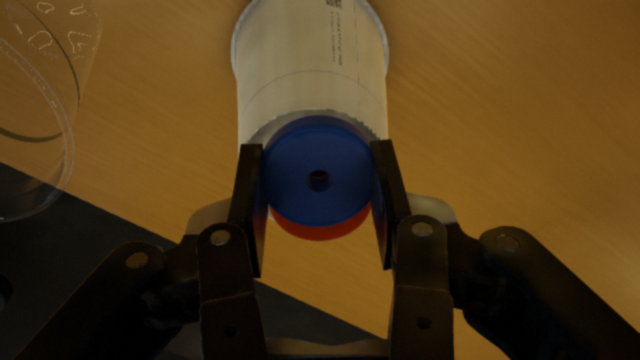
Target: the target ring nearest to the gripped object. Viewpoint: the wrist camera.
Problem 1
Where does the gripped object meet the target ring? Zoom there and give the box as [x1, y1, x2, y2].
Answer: [140, 0, 460, 320]
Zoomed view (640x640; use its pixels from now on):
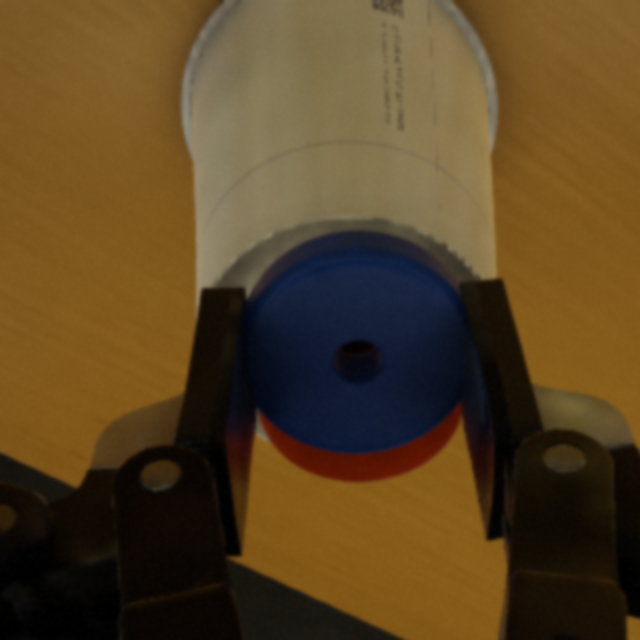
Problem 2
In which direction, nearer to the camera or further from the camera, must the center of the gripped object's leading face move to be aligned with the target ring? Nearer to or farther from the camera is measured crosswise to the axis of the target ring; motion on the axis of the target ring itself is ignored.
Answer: further
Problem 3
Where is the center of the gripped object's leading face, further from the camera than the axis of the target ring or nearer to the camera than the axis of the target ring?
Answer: nearer
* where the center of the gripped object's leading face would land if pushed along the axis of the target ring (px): [355, 316]
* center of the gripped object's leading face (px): [356, 330]
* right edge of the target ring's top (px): [464, 408]
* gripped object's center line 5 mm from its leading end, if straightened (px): [357, 349]
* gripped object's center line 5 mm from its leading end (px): [357, 346]
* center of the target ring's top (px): [361, 412]
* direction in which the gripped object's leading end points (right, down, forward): [-0.03, -0.53, 0.85]
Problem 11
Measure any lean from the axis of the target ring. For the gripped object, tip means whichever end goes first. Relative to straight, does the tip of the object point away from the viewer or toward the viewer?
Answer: away
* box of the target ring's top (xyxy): [259, 330, 463, 485]
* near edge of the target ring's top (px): [357, 329]
